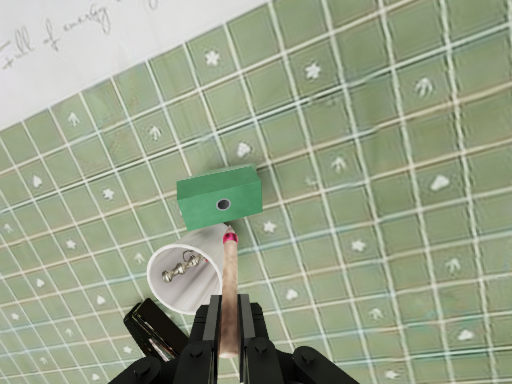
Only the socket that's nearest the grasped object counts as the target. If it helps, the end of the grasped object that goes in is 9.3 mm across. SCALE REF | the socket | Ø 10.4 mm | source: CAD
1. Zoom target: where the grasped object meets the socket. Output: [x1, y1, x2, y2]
[190, 170, 290, 270]
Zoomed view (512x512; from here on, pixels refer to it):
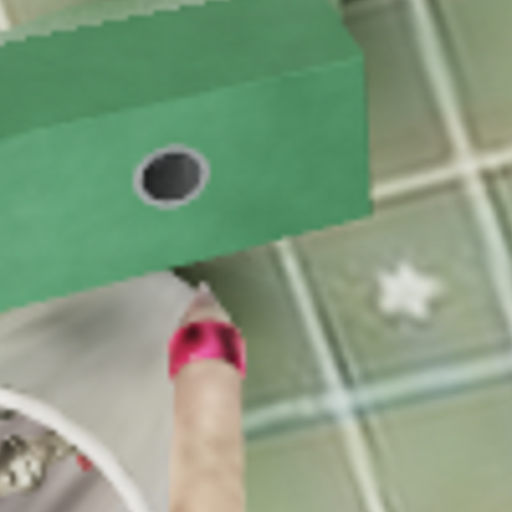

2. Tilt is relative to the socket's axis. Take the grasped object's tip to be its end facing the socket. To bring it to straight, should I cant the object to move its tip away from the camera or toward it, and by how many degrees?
Tip away from the camera, 6°

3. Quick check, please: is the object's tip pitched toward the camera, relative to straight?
Yes

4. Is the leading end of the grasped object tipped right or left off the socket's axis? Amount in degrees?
Right, 14°

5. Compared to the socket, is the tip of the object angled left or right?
Right.

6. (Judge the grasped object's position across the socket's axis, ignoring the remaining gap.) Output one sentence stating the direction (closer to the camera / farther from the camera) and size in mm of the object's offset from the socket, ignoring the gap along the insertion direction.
The object is 15 mm farther from the camera.

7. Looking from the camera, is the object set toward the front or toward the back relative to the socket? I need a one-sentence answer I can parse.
It is set toward the back.
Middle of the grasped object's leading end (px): [203, 284]
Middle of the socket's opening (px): [171, 177]
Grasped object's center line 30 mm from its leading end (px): [202, 441]
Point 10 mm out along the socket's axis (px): [183, 212]
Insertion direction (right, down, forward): [-0.31, -0.53, 0.79]
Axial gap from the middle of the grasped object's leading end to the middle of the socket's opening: 11 mm
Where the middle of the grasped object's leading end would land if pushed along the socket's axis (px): [189, 242]
